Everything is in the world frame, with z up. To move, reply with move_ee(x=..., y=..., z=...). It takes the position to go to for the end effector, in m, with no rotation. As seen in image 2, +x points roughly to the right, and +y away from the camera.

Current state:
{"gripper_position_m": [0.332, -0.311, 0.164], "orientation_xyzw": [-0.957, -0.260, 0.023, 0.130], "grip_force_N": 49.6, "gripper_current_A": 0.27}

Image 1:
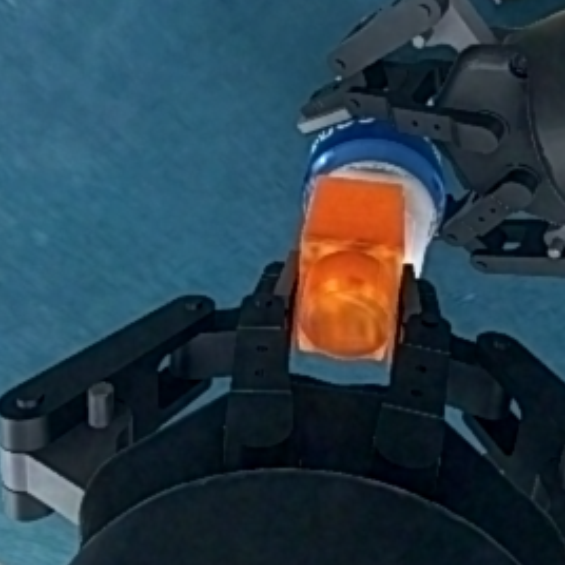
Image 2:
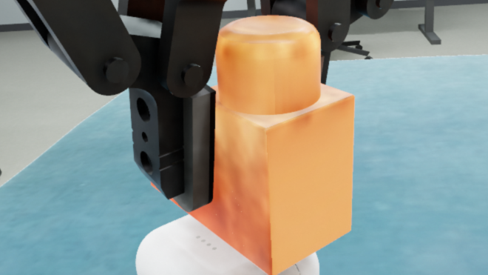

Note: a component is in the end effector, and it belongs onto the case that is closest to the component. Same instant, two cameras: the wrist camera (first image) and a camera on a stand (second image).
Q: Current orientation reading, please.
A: [-0.957, -0.260, 0.023, 0.130]

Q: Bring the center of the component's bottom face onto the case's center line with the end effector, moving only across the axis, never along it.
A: move_ee(x=0.325, y=-0.310, z=0.164)
